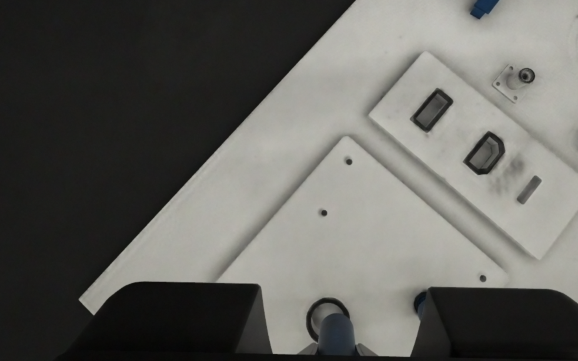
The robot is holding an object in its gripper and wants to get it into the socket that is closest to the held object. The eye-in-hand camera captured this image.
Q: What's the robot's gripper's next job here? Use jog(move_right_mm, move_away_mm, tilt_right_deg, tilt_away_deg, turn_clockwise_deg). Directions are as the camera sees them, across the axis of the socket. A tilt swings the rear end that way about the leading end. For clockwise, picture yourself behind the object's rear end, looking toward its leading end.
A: jog(-4.1, 0.8, 0, -1, 0)
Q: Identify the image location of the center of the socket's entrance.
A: [328, 320]
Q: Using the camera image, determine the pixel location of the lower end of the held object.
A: [336, 330]
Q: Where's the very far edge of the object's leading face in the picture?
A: [336, 349]
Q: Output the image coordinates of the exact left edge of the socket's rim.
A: [310, 320]
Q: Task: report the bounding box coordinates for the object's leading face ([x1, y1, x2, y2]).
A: [319, 312, 353, 349]
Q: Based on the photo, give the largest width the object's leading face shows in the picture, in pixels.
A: 37
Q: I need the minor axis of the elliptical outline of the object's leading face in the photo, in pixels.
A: 34
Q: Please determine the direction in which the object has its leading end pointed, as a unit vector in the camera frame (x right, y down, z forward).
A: [0.00, 0.13, 0.99]
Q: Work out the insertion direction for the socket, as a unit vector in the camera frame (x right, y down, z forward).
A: [0.00, 0.15, 0.99]
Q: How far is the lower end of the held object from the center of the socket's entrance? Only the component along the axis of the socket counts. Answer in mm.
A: 13.9 mm
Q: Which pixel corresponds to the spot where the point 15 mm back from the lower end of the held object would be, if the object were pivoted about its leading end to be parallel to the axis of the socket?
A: [336, 345]
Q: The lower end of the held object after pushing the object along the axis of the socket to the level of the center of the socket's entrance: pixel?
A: [336, 319]
